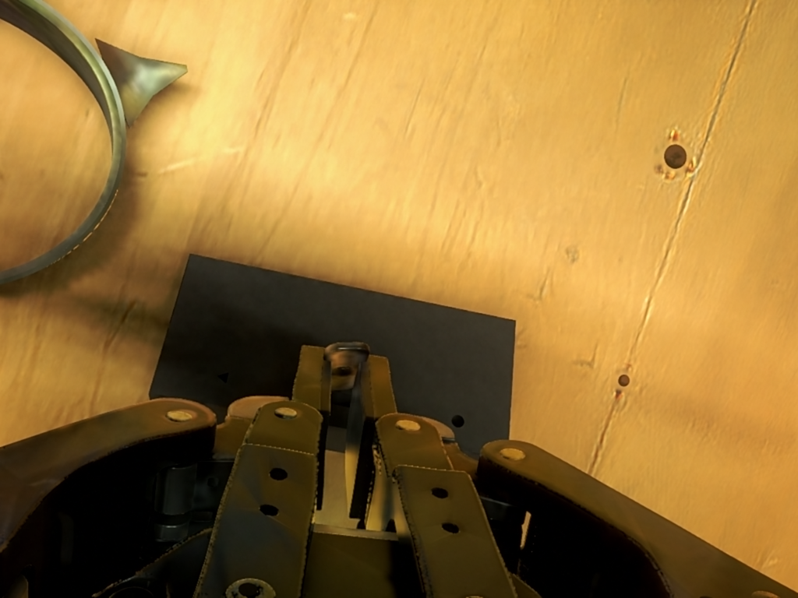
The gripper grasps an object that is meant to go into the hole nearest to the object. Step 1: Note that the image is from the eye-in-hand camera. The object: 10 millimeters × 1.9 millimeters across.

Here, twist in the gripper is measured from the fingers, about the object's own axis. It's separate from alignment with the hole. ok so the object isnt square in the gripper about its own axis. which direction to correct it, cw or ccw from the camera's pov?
cw
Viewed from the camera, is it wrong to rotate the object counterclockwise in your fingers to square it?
Yes
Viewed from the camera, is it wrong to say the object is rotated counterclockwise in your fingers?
No
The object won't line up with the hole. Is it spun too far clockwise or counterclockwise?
It's spun 13° too far counterclockwise.
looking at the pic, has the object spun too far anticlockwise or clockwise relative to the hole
anticlockwise
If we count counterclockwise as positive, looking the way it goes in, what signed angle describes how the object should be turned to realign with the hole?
-13°
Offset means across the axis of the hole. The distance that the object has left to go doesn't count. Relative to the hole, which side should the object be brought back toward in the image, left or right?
Right
